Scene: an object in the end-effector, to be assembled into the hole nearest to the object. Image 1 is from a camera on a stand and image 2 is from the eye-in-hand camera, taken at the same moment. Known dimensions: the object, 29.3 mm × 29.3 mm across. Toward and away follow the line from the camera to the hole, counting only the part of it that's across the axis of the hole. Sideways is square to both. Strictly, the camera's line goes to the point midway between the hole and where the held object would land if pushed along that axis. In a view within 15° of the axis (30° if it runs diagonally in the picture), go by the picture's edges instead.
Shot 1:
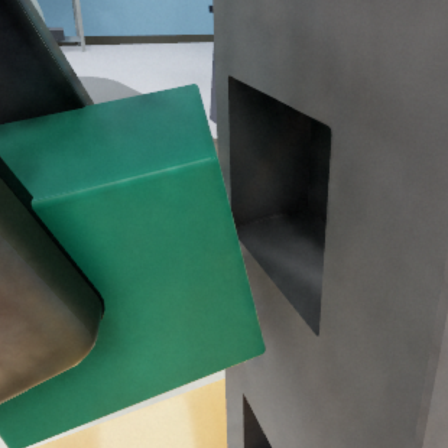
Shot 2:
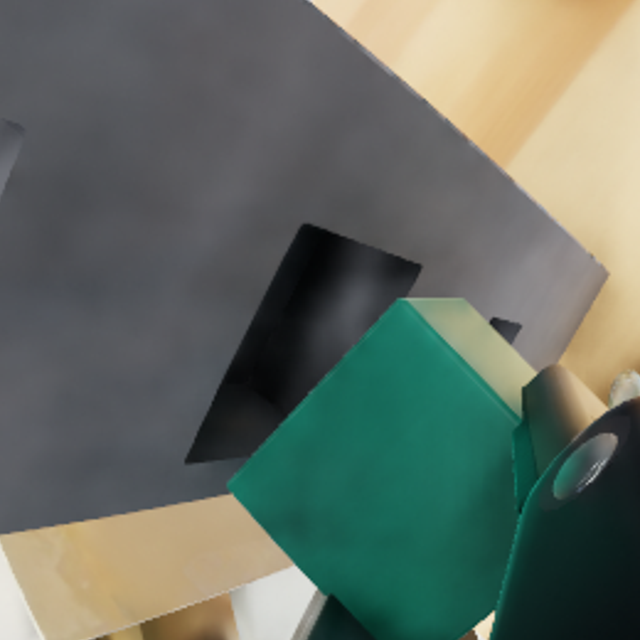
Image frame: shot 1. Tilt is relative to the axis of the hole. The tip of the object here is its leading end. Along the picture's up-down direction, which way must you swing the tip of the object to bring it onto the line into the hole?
Downward
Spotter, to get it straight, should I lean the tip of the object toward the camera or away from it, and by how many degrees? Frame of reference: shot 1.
Away from the camera, 18°
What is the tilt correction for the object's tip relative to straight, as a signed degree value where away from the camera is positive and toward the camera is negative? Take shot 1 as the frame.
+18°
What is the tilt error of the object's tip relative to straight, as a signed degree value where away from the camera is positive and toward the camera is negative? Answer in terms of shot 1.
-18°
